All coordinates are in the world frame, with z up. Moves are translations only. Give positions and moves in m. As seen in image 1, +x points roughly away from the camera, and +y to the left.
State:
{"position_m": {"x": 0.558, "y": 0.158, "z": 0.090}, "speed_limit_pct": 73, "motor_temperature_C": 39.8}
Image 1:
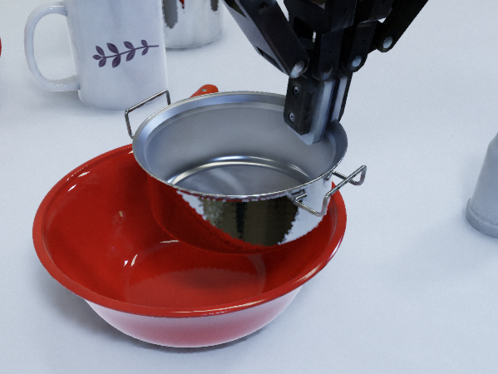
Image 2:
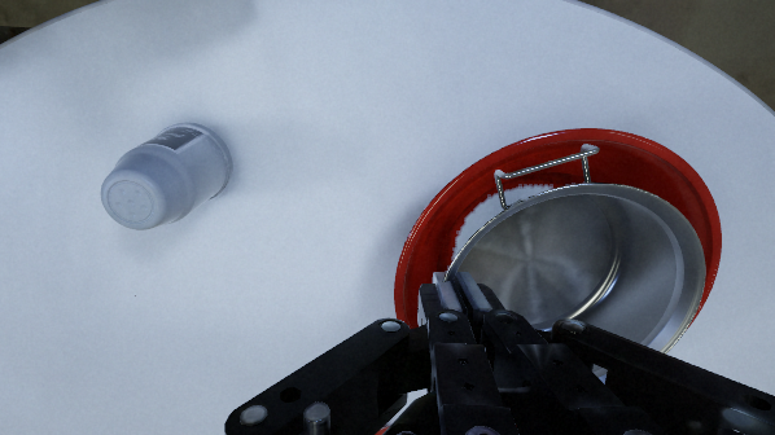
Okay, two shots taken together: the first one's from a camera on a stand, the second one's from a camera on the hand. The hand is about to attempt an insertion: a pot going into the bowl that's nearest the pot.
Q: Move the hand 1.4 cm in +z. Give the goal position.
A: {"x": 0.558, "y": 0.158, "z": 0.104}
